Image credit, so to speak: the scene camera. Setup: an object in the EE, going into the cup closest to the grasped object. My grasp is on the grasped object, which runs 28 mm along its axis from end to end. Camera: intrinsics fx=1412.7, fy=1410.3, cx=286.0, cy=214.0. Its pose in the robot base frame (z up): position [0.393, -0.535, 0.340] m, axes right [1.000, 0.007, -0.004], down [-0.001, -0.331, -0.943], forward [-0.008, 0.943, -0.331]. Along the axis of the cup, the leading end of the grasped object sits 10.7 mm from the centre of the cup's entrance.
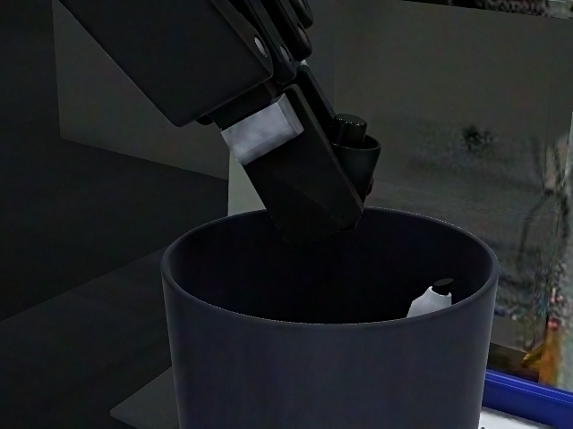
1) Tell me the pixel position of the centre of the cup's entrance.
(329, 258)
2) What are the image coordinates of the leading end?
(326, 219)
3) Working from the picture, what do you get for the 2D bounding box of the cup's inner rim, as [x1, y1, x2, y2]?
[168, 206, 491, 323]
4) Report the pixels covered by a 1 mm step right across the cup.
3.8
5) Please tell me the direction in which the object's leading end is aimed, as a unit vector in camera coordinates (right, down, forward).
[-0.21, 0.92, 0.33]
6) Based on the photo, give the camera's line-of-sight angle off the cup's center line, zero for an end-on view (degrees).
69
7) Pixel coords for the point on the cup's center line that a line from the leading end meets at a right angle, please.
(329, 220)
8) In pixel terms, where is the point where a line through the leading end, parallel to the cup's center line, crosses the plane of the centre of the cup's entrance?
(326, 258)
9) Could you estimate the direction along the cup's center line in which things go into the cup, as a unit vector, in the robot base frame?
[0.00, 0.00, -1.00]
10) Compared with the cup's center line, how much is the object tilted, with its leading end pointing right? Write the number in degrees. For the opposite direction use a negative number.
-13
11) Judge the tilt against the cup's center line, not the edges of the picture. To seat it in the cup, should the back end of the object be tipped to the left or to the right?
left
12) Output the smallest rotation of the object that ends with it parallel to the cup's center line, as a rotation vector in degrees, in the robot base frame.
[0, -13, 0]
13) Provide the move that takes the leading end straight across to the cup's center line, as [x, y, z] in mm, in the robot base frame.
[0.8, -0.3, 0.0]
